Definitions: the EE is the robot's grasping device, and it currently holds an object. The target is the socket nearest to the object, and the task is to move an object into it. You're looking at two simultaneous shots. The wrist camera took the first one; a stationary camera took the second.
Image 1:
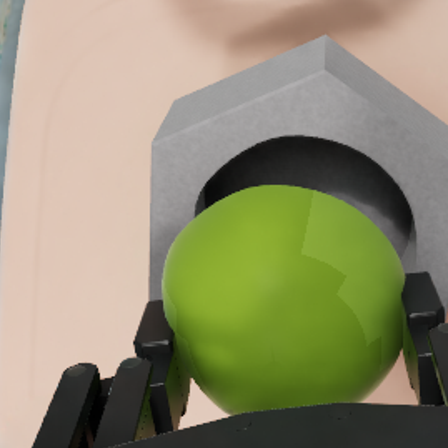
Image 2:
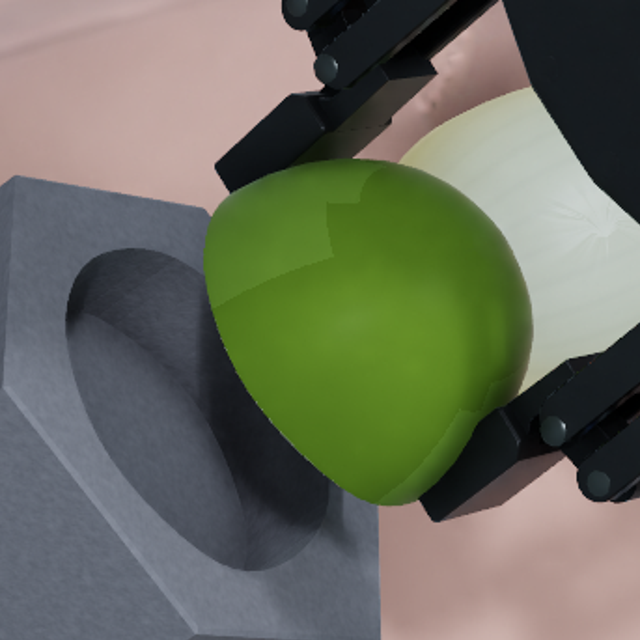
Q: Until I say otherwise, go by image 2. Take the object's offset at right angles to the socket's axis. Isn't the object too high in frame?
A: No
